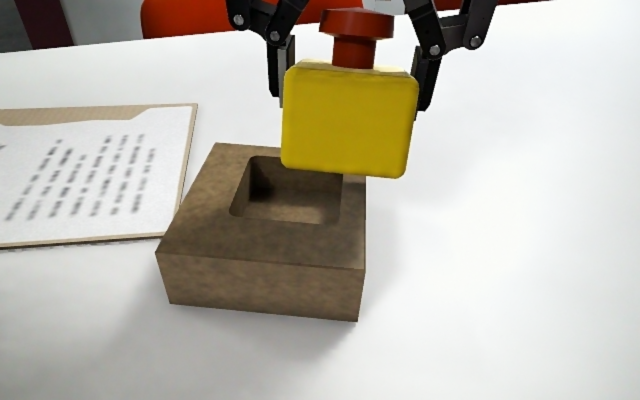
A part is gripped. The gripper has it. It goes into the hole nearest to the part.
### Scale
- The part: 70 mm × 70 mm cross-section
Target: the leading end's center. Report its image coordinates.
(342, 158)

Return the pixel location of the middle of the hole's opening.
(290, 186)

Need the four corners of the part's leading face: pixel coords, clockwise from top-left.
(297, 140), (390, 149), (400, 181), (283, 169)

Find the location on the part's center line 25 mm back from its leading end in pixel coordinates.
(347, 118)

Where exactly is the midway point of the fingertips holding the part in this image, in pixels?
(347, 116)

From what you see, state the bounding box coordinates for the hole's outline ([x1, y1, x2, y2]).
[226, 154, 344, 225]

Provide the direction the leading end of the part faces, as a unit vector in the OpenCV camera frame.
[-0.08, 0.92, 0.39]

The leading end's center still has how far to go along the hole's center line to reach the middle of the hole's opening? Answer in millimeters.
30.8 mm

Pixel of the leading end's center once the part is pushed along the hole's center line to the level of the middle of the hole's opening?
(339, 196)

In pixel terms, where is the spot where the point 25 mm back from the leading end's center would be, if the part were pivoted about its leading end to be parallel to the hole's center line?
(345, 122)

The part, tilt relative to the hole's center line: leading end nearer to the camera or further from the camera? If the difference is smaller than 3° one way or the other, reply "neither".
nearer

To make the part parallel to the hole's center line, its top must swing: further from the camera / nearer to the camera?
nearer

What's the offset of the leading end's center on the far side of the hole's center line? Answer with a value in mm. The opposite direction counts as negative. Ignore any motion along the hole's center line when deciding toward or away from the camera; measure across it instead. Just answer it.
-9.0

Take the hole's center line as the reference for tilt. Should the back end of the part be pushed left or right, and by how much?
Left, 2°

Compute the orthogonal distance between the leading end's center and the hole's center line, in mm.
34.6
